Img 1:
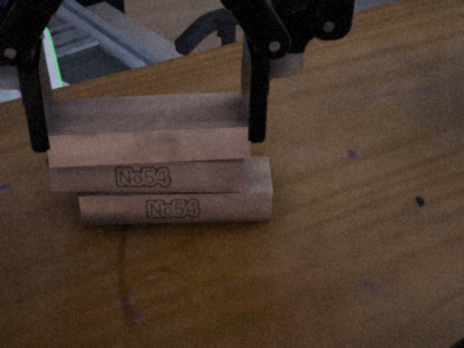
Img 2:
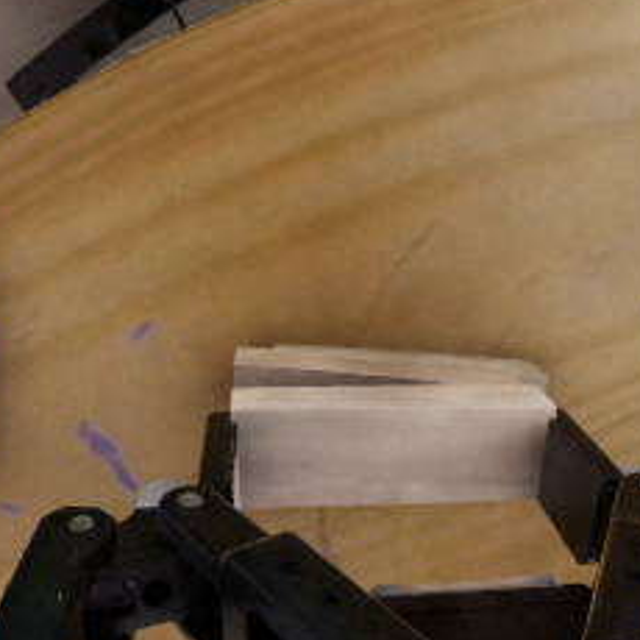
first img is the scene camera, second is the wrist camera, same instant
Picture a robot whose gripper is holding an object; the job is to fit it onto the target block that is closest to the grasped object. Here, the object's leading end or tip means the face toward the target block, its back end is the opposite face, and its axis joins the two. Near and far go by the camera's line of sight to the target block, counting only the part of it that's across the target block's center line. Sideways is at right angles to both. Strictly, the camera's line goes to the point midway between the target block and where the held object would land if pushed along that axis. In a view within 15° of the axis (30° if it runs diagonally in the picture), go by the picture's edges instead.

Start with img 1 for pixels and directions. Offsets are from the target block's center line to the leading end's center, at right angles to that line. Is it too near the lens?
Yes
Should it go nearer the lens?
No
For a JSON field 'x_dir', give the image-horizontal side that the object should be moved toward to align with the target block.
left
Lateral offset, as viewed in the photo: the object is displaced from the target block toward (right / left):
Right
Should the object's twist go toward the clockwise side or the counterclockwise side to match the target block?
clockwise
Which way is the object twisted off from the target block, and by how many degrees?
Counterclockwise, 6°
